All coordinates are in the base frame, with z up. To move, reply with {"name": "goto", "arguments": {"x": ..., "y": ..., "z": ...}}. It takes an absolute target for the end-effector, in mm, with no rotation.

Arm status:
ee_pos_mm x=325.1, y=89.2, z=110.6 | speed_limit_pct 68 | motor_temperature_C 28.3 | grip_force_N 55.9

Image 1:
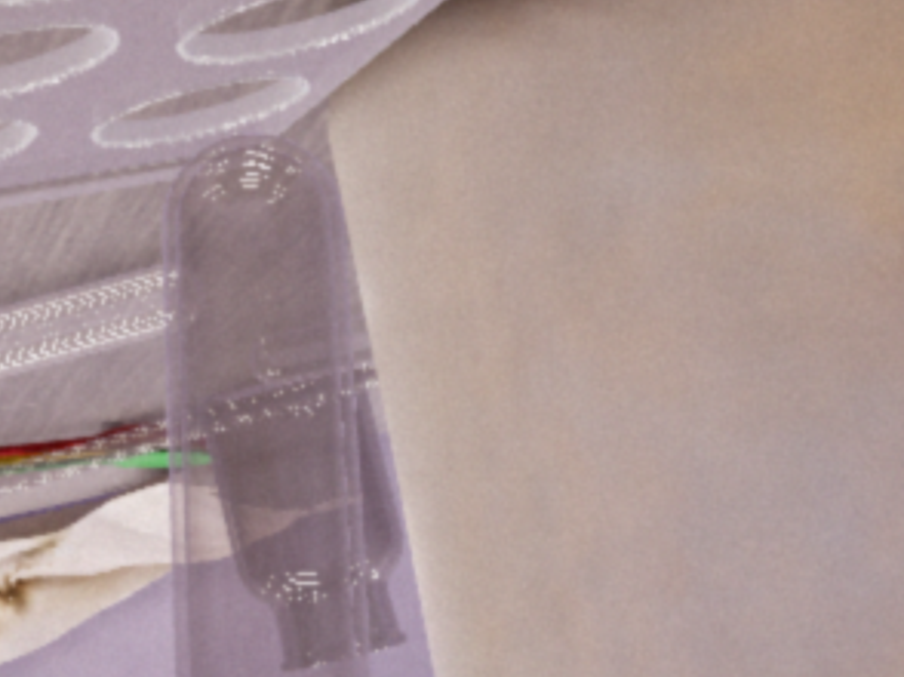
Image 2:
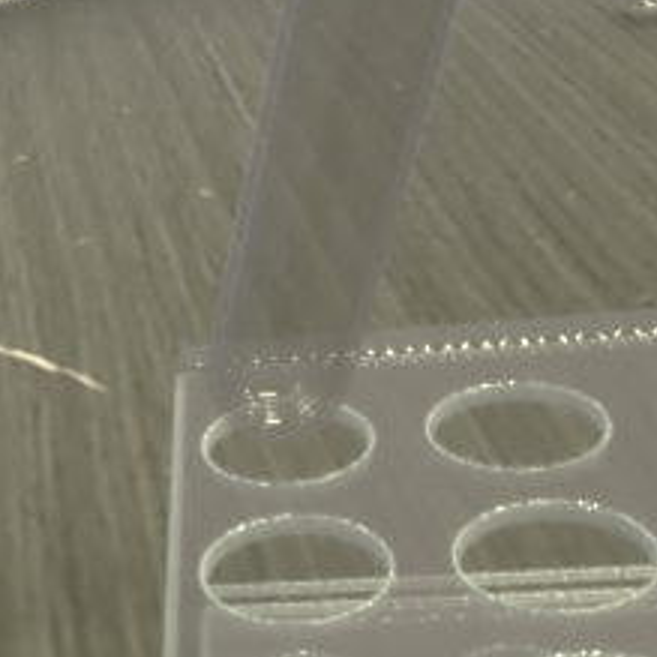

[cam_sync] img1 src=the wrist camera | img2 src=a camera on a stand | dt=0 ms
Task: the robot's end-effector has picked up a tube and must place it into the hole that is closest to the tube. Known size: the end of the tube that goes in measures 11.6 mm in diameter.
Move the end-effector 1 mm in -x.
{"name": "goto", "arguments": {"x": 324.1, "y": 89.2, "z": 110.6}}

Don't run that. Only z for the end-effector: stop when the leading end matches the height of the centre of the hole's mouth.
{"name": "goto", "arguments": {"x": 325.1, "y": 89.2, "z": 107.8}}
